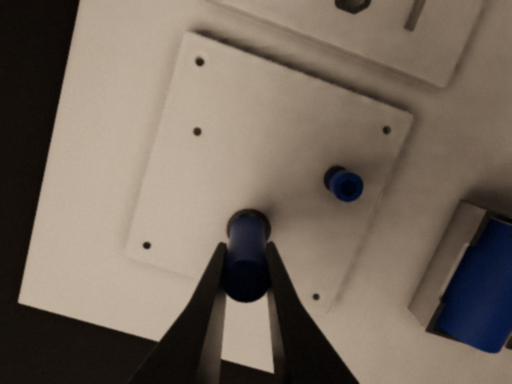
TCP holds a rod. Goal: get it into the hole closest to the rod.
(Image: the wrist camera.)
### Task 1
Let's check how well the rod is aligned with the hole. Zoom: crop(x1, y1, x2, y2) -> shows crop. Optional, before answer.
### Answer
crop(180, 190, 300, 310)
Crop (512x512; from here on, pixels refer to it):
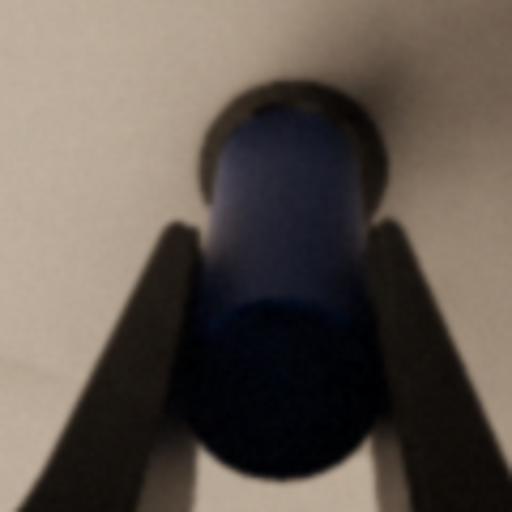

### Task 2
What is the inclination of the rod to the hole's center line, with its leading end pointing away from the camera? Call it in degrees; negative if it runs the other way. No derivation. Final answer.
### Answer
-1

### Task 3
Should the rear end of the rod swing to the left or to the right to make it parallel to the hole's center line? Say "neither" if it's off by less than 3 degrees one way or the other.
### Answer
neither

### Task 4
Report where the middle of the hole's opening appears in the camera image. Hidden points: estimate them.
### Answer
(293, 171)

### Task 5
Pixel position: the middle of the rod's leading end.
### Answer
(288, 174)

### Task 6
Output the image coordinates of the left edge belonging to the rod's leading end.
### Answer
(217, 174)

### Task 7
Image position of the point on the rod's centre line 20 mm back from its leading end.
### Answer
(285, 244)

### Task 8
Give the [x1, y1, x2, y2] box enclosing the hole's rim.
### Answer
[219, 99, 367, 240]

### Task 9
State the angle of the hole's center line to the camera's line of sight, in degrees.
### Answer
19 degrees

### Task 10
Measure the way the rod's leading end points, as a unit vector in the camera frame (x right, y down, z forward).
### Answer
[-0.01, -0.23, 0.97]

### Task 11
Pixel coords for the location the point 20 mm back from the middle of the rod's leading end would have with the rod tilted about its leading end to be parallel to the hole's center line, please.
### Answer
(287, 242)

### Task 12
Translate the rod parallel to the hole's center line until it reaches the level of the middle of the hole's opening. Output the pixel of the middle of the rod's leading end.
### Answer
(288, 170)
